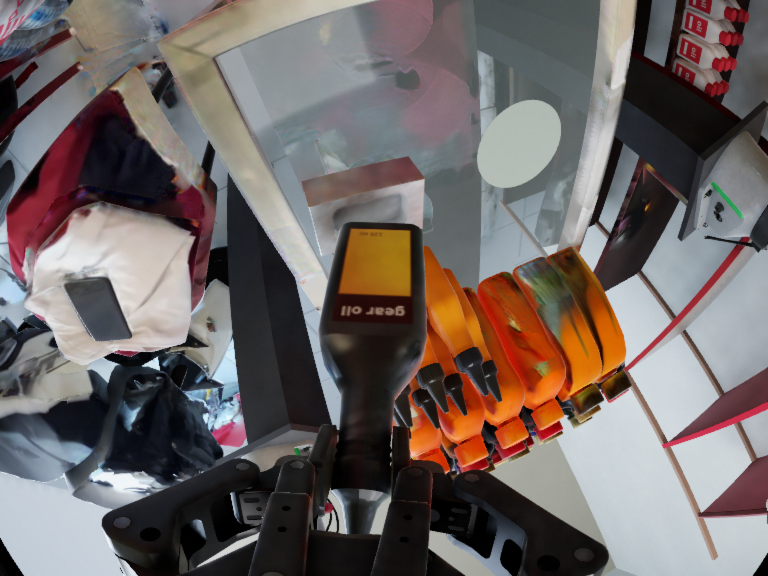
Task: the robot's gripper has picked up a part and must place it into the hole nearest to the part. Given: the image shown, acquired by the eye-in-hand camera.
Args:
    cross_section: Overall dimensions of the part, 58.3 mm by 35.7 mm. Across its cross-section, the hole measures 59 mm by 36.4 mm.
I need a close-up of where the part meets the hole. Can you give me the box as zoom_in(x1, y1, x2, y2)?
zoom_in(230, 90, 680, 540)
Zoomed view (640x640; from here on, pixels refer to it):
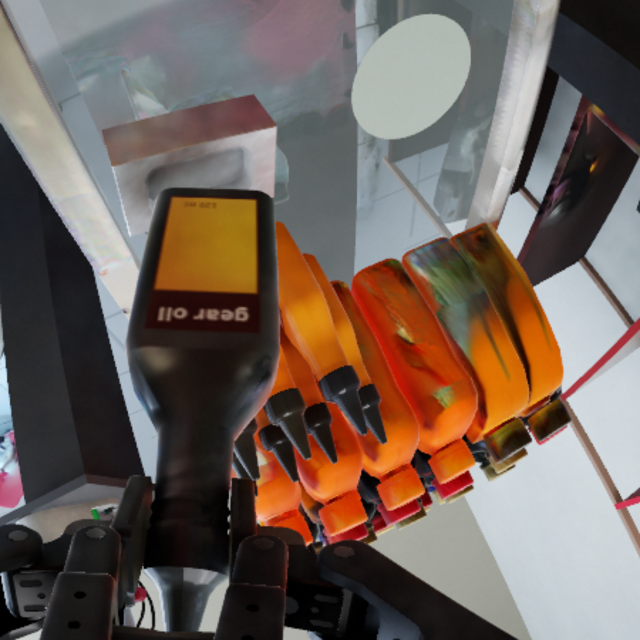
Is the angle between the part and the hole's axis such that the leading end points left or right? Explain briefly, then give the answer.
Leading end at [214, 213]
50 mm back along its center line: [208, 285]
If it were straight, that would be at [250, 288]
The difference has a component of 35.7 px left
At about 2.29 px/mm, that's 35.7 / 2.29 = 15.6 mm
Its rear end leans asin(15.6 / 50) = 18° that way, so its leading end points right
So: Right
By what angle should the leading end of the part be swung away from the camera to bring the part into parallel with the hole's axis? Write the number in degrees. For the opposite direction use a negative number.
-13
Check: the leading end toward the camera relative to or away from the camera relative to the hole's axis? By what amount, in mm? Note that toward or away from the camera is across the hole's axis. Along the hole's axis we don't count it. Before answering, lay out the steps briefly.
Leading end at [214, 213], hole at [200, 182]
Gap along the axis ≈ 24.6 mm
Pushed straight in, it lands at [200, 183]
Its miss has a component of 0.6 px away from the camera
Scale that way ≈ 1.36 px/mm
Offset = 0.6 / 1.36 = 0.4 mm
So: Away, 0.4 mm
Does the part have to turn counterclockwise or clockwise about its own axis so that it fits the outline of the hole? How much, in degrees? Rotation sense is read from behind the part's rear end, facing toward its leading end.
Counterclockwise, 4°
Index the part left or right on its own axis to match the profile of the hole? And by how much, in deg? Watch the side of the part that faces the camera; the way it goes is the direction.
Left, 4°
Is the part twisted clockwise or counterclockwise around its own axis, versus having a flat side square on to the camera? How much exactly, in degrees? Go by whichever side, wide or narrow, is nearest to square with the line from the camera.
Counterclockwise, 4°
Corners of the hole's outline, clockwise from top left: [142, 170], [252, 142], [252, 193], [152, 220]
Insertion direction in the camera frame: [-0.32, -0.75, 0.58]
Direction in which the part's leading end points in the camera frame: [0.05, -0.72, 0.70]
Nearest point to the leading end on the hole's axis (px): [215, 212]
